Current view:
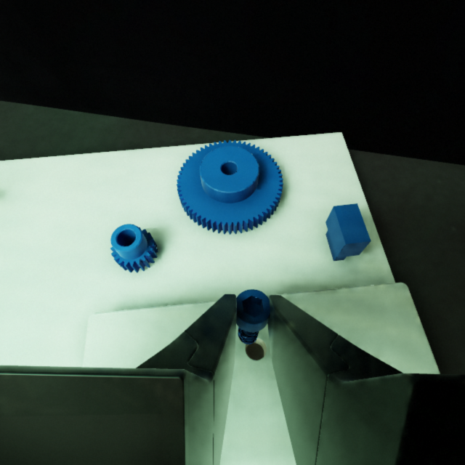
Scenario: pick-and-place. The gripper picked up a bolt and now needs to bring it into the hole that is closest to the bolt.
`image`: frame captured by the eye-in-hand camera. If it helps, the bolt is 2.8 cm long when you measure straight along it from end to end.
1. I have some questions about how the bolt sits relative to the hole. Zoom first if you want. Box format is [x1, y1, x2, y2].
[210, 280, 310, 380]
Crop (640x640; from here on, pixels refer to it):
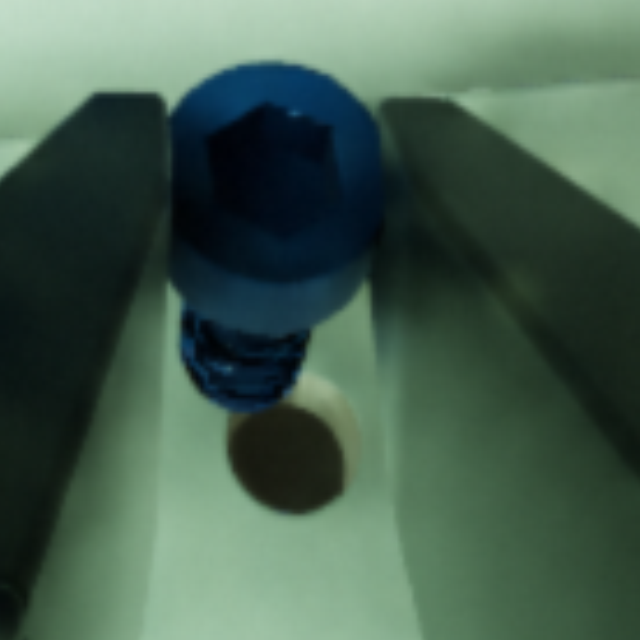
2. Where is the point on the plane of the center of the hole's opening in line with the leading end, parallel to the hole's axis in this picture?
[237, 378]
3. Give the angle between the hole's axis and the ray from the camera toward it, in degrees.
8 deg
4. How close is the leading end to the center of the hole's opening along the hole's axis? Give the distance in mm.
Unclear from nearly end-on: roughly 9 to 25 mm. A look from the side would help.
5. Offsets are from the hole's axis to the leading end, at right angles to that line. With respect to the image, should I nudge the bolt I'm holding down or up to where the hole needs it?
down
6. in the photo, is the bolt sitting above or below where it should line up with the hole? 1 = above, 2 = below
1
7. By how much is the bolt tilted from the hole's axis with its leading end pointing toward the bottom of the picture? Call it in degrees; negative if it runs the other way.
9
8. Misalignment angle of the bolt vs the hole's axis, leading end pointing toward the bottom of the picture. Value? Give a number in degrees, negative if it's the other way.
9
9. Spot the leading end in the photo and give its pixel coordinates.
[241, 348]
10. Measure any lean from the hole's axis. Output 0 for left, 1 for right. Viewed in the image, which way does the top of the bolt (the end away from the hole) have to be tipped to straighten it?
0
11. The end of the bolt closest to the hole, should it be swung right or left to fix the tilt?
It should be swung right.
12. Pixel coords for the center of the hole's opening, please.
[294, 441]
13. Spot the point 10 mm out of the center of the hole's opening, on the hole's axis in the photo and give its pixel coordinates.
[301, 419]
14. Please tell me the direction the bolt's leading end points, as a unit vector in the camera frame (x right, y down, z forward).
[-0.02, 0.60, 0.80]
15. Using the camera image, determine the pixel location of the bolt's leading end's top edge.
[239, 285]
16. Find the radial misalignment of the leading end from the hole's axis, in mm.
6 mm
